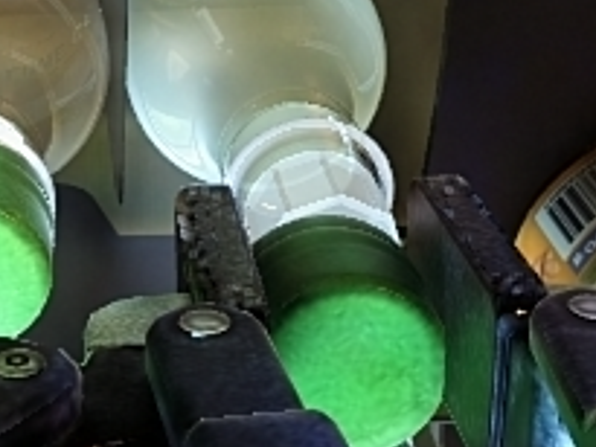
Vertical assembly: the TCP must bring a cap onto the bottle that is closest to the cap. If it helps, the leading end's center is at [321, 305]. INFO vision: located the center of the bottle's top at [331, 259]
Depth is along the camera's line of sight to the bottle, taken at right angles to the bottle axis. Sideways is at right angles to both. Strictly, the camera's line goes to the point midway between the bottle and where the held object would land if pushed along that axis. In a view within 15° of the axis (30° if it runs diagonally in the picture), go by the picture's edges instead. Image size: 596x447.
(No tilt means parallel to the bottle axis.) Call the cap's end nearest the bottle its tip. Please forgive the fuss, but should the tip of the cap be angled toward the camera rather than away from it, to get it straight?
Yes
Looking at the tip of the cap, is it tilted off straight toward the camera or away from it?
Away
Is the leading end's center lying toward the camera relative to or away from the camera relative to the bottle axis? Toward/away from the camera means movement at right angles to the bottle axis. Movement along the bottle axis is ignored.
toward
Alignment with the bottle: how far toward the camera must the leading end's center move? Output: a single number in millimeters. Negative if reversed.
-2.6
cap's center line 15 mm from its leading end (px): [343, 363]
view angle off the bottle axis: 34°
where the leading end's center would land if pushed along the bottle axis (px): [302, 252]
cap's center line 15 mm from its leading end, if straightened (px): [346, 375]
